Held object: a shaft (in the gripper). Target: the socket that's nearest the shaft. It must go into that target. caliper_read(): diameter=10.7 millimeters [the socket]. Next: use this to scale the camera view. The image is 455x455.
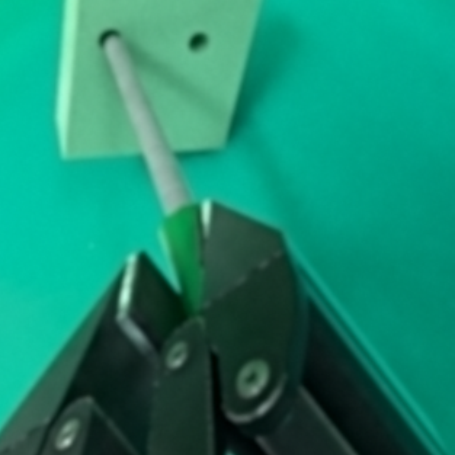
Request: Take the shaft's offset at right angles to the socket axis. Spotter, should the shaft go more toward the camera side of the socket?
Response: No

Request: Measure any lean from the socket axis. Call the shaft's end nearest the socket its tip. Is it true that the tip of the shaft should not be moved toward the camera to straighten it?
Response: Yes
